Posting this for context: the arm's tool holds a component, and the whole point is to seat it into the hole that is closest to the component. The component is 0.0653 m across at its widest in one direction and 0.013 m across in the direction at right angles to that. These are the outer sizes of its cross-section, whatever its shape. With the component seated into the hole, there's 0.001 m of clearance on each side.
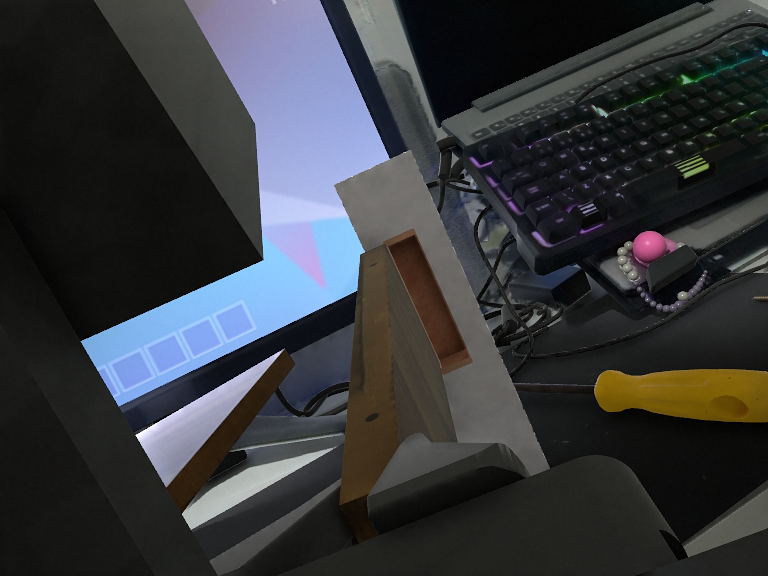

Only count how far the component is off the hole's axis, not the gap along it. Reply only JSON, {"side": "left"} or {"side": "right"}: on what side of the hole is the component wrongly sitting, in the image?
{"side": "left"}
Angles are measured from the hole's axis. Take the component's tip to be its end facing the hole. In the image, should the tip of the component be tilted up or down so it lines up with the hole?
down
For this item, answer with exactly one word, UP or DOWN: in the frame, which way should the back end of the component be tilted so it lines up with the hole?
UP
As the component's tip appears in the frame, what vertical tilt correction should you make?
Tip tilted down
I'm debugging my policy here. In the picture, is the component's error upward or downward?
Downward
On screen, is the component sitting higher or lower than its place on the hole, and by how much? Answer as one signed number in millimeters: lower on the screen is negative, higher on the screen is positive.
-1 mm
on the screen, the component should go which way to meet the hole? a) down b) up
b
